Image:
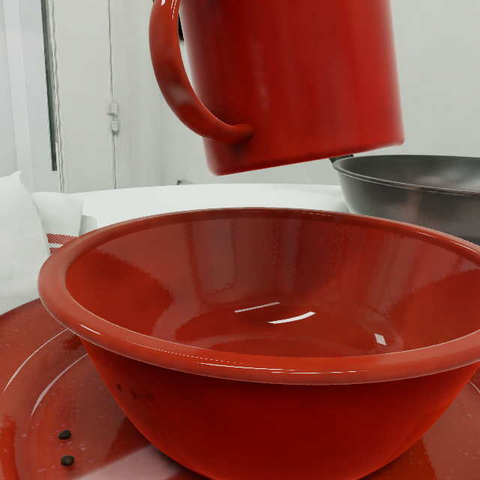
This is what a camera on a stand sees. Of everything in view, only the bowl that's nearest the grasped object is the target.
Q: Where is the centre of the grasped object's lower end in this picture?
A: (304, 161)
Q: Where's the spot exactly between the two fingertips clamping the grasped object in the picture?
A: (199, 38)
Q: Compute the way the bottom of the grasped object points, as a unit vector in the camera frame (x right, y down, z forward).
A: [0.16, 0.98, 0.13]
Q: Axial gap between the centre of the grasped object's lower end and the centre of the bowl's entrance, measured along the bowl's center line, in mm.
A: 30.5 mm
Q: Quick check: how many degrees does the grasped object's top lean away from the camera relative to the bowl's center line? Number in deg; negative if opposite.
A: 7
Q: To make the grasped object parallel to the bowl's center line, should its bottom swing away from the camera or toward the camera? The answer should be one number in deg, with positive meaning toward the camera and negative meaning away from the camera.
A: -7
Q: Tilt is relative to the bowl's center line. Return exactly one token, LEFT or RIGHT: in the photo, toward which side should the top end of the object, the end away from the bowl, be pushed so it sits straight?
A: RIGHT
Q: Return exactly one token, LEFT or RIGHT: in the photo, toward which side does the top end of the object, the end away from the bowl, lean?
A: LEFT
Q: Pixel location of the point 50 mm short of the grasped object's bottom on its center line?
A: (286, 36)
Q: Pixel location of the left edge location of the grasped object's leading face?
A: (211, 177)
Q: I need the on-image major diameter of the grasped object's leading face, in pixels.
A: 197 px
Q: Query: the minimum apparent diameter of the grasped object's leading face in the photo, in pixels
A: 1 px
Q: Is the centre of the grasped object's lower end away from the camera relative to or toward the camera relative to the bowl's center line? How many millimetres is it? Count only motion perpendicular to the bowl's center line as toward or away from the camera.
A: away, 34.2 mm
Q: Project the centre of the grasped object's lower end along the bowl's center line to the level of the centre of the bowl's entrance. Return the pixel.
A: (300, 233)
